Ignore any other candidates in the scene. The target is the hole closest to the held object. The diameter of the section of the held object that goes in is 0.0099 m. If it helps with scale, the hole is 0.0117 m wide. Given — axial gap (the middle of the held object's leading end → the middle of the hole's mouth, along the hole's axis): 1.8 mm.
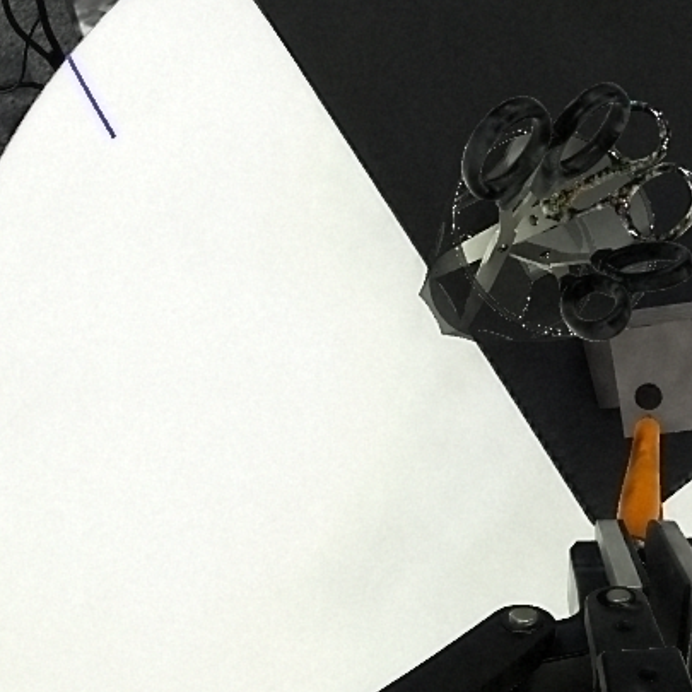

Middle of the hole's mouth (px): (648, 396)
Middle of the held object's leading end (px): (648, 416)
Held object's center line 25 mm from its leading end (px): (647, 435)
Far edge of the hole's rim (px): (647, 410)
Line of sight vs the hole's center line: 16 degrees
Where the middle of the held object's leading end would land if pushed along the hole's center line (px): (648, 414)
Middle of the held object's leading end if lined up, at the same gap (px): (648, 398)

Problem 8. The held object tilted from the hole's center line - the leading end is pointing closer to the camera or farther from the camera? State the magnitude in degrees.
0 degrees

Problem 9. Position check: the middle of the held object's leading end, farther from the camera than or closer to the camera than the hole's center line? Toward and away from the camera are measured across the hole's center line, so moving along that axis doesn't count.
Farther

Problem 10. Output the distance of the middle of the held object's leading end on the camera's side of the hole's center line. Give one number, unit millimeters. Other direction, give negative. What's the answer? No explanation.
-7.9

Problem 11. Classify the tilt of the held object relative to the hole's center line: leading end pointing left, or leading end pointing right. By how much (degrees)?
0 degrees

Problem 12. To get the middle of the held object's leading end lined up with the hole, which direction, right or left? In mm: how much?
0.6 mm left
